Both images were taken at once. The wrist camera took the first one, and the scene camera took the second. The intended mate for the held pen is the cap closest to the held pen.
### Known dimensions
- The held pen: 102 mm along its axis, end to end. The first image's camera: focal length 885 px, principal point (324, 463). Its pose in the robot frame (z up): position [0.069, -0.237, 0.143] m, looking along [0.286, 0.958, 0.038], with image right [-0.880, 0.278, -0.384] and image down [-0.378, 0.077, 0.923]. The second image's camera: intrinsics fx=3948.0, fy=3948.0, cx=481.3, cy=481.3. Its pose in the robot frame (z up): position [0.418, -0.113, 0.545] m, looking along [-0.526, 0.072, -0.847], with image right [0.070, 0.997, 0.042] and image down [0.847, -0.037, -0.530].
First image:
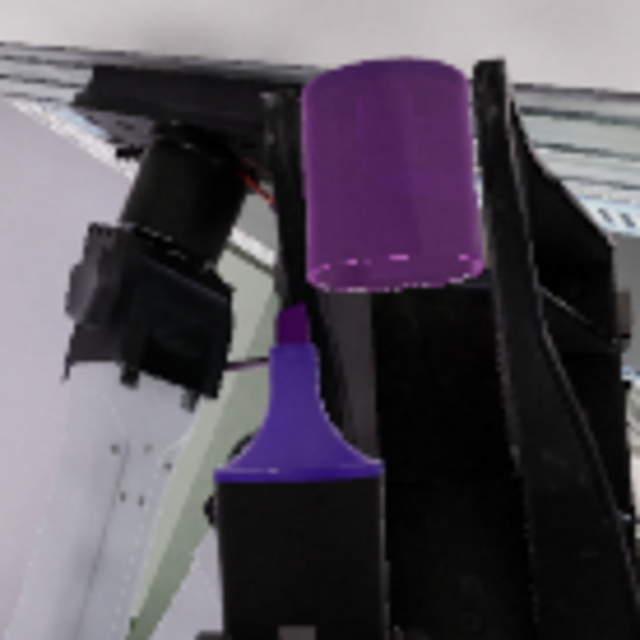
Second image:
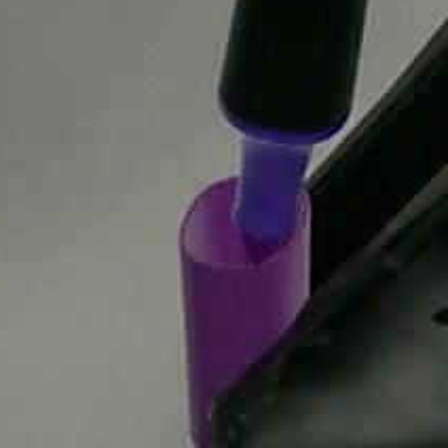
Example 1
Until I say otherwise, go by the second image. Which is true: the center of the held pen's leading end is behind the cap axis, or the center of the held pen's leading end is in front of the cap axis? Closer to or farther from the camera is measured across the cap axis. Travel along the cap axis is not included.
in front

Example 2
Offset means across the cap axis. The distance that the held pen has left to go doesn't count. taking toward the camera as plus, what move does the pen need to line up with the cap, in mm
-17.3 mm

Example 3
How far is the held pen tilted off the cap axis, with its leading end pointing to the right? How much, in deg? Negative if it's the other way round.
-9.7

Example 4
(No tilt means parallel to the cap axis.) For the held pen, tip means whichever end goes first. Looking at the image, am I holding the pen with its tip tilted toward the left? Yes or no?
Yes

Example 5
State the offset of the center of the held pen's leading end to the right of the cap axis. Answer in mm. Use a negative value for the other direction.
1.4

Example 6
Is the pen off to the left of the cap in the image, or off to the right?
It's off to the right.

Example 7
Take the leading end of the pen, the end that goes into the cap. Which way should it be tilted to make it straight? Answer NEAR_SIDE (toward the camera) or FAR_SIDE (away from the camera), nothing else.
NEAR_SIDE

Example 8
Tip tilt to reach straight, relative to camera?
3.0° toward the camera.
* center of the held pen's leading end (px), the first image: (291, 304)
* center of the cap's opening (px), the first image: (394, 273)
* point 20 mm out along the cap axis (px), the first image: (402, 401)
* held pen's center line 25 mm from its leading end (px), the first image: (298, 459)
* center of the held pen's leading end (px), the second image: (256, 266)
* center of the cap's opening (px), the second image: (244, 220)
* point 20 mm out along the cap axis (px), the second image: (240, 84)
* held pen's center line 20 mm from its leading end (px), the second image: (279, 132)
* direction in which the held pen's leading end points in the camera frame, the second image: [-0.18, 0.82, 0.55]
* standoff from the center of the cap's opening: 2.3 mm
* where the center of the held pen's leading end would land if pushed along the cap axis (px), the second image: (256, 282)
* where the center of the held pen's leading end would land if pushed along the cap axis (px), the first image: (290, 289)
